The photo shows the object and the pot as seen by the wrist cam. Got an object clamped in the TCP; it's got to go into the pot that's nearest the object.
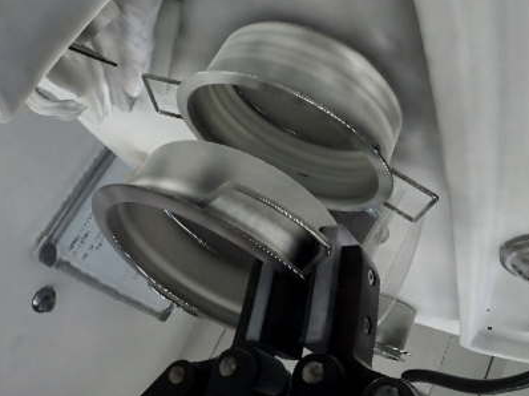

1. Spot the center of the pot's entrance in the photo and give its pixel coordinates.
[278, 154]
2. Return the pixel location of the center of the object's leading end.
[242, 218]
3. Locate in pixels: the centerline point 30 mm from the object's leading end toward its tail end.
[205, 281]
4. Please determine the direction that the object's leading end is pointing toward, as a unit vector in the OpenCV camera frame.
[0.37, -0.60, 0.71]
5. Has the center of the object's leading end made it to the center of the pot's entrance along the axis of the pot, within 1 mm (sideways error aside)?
No
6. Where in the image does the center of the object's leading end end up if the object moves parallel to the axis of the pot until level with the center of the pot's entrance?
[276, 152]
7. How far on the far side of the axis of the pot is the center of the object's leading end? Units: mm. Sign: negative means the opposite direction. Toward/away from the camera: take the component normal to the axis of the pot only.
-1
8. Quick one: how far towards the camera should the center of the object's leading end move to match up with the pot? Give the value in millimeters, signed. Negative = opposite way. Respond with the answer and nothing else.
-1
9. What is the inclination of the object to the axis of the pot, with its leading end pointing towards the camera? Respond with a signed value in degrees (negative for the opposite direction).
-15
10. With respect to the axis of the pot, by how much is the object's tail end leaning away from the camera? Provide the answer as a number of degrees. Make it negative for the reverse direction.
-15
